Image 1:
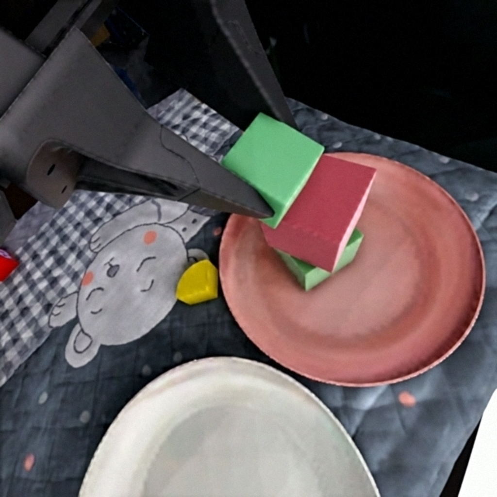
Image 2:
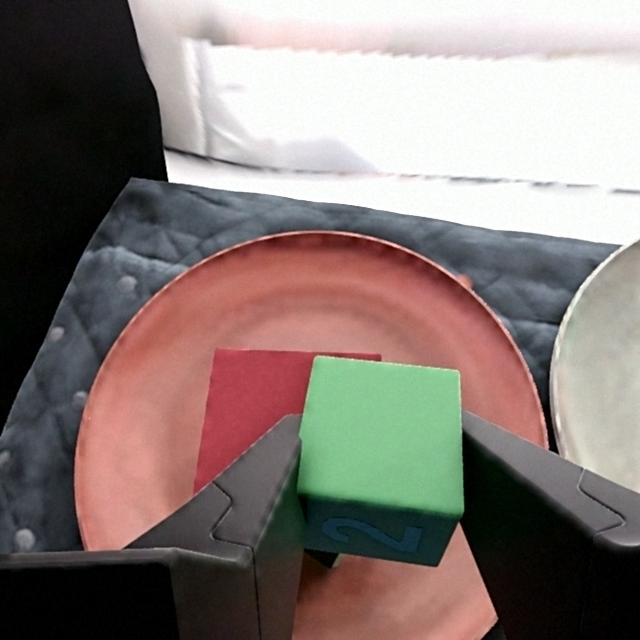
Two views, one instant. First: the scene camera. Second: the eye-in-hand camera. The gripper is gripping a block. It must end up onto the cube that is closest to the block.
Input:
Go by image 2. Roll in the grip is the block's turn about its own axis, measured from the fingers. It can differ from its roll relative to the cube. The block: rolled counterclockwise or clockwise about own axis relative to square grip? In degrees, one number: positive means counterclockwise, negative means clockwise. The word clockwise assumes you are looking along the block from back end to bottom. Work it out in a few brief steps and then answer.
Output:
Across its bottom, its midline runs from (309, 482) to (438, 499)
Square in the fingers, that would run from (308, 493) to (437, 488)
So it's rolled about 10° clockwise
So: -10
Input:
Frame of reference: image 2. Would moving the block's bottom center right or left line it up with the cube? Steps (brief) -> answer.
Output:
Bottom at (373, 491), cube at (289, 435)
Gap along the axis ≈ 20.8 mm
Pushed straight on, it lands at (372, 499)
Its miss has a component of 82.7 px right
Scale that way ≈ 3.75 px/mm
Offset = 82.7 / 3.75 = 22.1 mm
So: Left
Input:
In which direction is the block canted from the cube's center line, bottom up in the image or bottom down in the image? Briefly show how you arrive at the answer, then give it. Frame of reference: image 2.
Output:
Bottom at (373, 491)
20 mm back along its center line: (378, 447)
If it were straight, that would be at (373, 480)
The difference has a component of 33.1 px up in the image
At about 5.41 px/mm, that's 33.1 / 5.41 = 6.1 mm
Its back end leans asin(6.1 / 20) = 18° that way, so its bottom points down in the image
So: Down
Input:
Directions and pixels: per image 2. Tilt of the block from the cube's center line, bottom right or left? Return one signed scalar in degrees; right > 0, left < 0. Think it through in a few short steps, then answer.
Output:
Bottom at (373, 491)
20 mm back along its center line: (378, 447)
If it were straight, that would be at (373, 480)
The difference has a component of 5.7 px right
At about 5.29 px/mm, that's 5.7 / 5.29 = 1.1 mm
Its back end leans asin(1.1 / 20) = 3° that way, so its bottom points left
So: -3
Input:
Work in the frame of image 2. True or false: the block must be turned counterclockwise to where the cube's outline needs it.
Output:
True
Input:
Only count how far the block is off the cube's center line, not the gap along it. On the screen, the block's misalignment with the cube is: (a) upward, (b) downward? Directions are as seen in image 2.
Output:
(b) downward
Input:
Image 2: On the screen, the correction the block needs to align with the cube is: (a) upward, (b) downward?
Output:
(a) upward
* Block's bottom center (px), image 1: (265, 190)
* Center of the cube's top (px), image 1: (314, 189)
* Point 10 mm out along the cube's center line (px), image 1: (315, 177)
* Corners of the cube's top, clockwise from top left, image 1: (294, 145), (378, 167), (340, 243), (254, 209)
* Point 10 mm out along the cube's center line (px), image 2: (283, 427)
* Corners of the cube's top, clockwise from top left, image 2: (213, 346), (382, 352), (379, 540), (185, 526)
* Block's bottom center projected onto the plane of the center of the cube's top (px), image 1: (270, 212)
